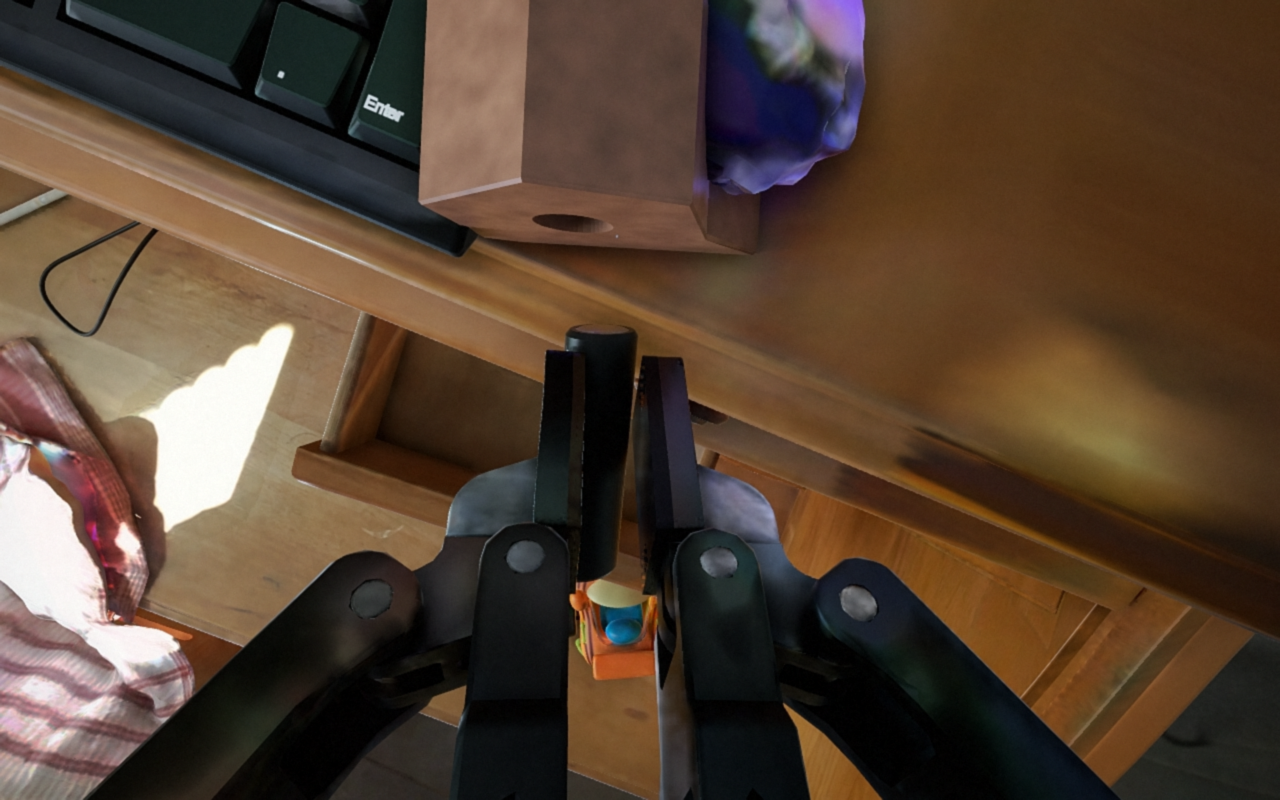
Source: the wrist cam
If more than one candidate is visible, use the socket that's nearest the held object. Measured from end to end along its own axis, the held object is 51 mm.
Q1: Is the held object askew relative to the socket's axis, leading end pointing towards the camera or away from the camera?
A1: towards

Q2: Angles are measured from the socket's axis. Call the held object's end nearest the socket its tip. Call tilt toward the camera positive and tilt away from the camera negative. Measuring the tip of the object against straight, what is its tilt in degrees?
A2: +14°

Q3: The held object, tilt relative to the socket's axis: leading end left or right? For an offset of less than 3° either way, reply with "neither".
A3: neither

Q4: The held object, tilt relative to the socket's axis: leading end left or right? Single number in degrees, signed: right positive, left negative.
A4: 0

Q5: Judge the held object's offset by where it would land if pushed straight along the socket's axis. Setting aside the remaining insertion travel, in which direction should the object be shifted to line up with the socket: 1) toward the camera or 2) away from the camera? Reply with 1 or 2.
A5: 2

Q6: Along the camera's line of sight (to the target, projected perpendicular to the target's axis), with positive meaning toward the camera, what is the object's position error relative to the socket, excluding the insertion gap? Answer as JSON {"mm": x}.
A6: {"mm": 2.1}

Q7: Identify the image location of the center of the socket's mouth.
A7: [573, 223]

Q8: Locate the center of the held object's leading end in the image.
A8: [602, 327]

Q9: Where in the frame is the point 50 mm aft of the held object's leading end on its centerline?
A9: [590, 570]

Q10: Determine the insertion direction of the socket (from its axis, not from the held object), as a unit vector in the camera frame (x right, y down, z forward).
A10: [0.05, -1.00, -0.02]

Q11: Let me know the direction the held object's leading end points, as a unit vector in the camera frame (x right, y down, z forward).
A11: [0.06, -0.96, -0.26]

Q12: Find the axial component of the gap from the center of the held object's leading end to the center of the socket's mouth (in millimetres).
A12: 19.2 mm

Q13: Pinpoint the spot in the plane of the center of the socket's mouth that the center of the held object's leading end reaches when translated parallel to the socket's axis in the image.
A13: [607, 223]

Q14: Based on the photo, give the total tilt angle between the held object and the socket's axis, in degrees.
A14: 14°
